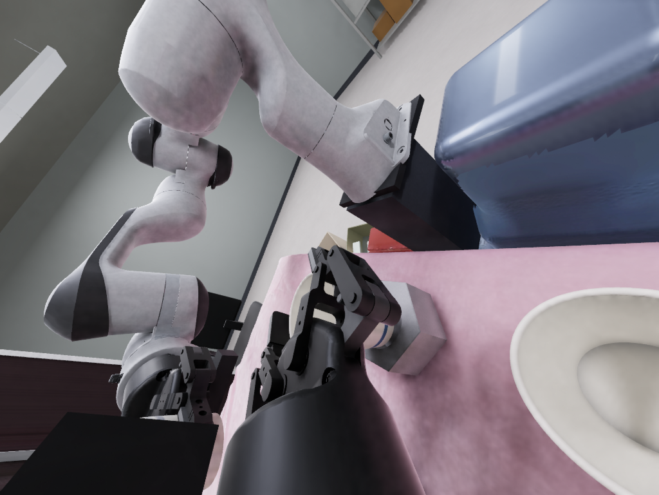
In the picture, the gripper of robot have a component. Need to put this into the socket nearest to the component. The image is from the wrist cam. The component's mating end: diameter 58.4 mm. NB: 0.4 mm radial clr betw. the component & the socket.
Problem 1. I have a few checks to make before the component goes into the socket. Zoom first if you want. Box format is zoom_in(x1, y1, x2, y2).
zoom_in(290, 230, 450, 390)
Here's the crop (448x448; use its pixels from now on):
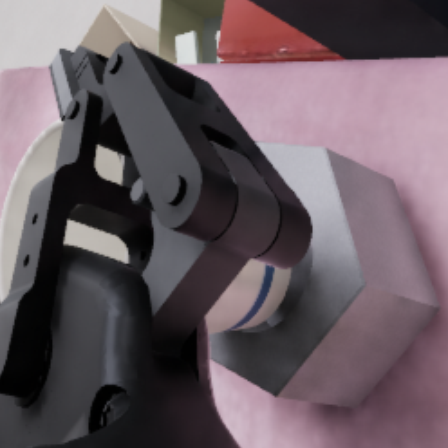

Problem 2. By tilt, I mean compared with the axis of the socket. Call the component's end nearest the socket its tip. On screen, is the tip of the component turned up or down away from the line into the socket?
up

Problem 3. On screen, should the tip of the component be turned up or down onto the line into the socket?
down

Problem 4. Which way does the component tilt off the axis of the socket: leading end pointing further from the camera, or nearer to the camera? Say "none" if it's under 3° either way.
further

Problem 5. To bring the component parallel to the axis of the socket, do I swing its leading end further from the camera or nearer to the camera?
nearer

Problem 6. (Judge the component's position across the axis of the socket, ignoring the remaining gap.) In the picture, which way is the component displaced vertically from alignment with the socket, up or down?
Down

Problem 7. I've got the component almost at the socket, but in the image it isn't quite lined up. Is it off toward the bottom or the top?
bottom
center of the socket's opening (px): (249, 249)
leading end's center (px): (235, 254)
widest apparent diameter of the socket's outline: 158 px
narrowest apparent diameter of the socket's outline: 116 px
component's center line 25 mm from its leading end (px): (189, 248)
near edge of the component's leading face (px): (292, 271)
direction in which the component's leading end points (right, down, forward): [0.78, 0.29, 0.56]
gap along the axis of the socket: 6.7 mm
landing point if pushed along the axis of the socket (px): (246, 258)
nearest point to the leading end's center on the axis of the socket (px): (237, 245)
